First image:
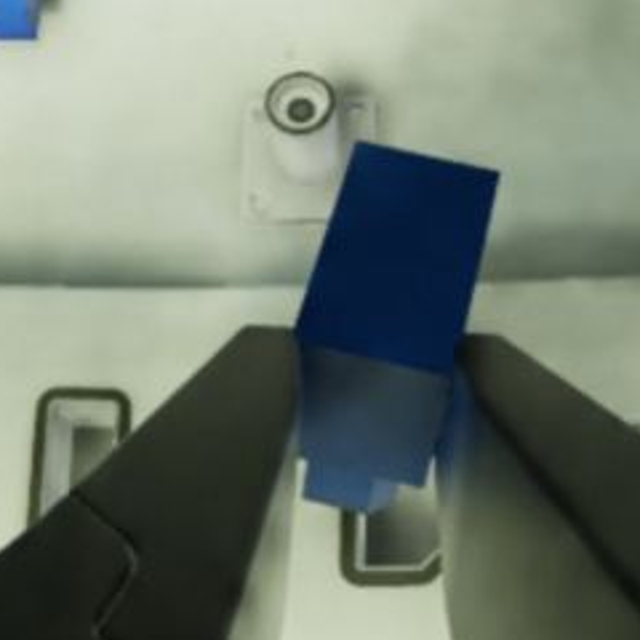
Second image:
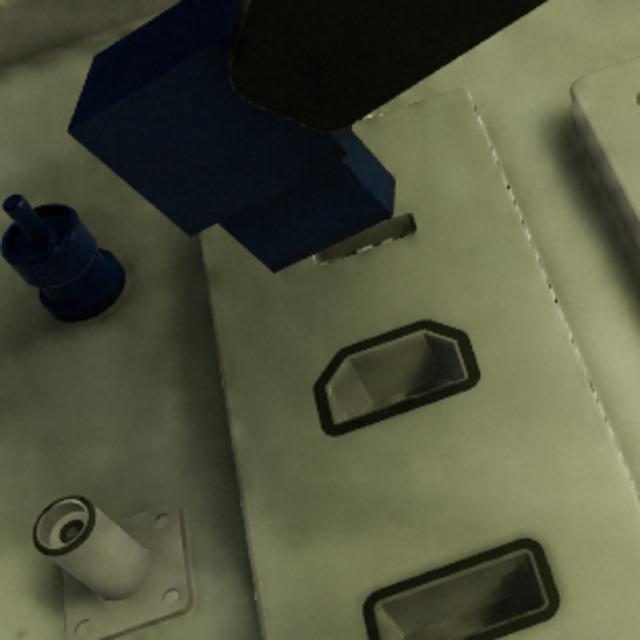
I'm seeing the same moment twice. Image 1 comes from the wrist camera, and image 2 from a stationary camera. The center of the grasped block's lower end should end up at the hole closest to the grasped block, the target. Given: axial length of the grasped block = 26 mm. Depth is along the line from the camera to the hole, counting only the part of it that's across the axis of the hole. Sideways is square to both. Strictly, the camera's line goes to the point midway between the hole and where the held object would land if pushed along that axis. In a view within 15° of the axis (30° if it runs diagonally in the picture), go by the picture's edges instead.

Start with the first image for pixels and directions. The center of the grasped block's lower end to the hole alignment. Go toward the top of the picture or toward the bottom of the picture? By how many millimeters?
Up, 2.2 mm
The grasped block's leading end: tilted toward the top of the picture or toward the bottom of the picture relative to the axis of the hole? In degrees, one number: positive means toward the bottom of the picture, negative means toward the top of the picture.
18
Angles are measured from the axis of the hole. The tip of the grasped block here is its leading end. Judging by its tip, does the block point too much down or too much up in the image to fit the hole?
down
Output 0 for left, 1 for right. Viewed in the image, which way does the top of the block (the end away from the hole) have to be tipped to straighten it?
0
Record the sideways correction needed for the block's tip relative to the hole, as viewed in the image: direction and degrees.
Right, 8°
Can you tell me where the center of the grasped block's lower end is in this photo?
(367, 433)
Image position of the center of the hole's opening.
(406, 484)
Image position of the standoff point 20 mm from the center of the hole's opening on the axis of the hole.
(404, 442)
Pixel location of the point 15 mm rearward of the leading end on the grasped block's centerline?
(386, 337)
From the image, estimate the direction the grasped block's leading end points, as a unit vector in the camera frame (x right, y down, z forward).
[-0.03, 0.77, 0.64]
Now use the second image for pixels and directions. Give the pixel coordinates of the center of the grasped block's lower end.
(334, 220)
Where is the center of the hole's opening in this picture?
(392, 371)
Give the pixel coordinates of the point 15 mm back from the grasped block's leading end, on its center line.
(241, 127)
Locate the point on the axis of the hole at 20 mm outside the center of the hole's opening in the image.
(346, 280)
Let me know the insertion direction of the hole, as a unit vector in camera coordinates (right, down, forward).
[0.17, 0.53, 0.83]
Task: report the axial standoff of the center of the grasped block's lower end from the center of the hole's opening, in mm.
32.9 mm
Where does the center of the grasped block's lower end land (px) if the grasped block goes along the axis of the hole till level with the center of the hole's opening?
(413, 383)
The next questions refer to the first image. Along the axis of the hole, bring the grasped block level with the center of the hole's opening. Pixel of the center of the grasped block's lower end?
(377, 505)
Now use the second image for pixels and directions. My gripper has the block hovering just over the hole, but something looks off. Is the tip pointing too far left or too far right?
Too far right.
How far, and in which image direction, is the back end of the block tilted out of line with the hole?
17° to the left
